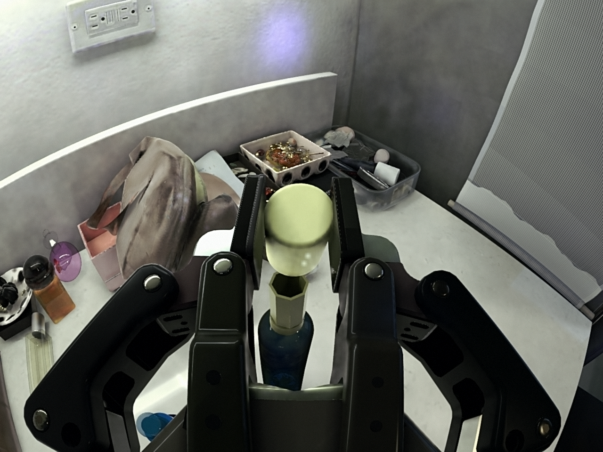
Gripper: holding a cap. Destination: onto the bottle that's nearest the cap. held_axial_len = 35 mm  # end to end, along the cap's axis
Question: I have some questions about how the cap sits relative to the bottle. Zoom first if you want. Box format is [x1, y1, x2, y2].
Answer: [190, 120, 420, 350]
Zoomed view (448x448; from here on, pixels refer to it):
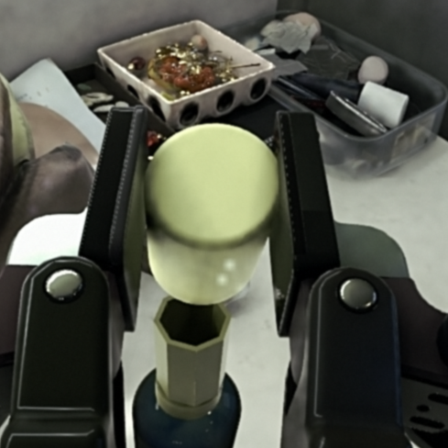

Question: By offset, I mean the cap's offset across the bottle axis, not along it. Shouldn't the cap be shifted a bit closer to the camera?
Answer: No

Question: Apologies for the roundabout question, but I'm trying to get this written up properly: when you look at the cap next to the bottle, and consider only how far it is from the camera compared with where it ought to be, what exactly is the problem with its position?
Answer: It's too close to the camera

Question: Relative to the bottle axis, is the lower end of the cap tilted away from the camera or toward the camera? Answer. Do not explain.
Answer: away

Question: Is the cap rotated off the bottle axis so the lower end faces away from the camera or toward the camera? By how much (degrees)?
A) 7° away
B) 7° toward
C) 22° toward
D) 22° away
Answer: D

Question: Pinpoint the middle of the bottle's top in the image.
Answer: [193, 318]

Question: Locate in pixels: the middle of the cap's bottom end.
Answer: [203, 253]

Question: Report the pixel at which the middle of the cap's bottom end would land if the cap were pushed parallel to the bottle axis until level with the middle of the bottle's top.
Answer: [200, 325]
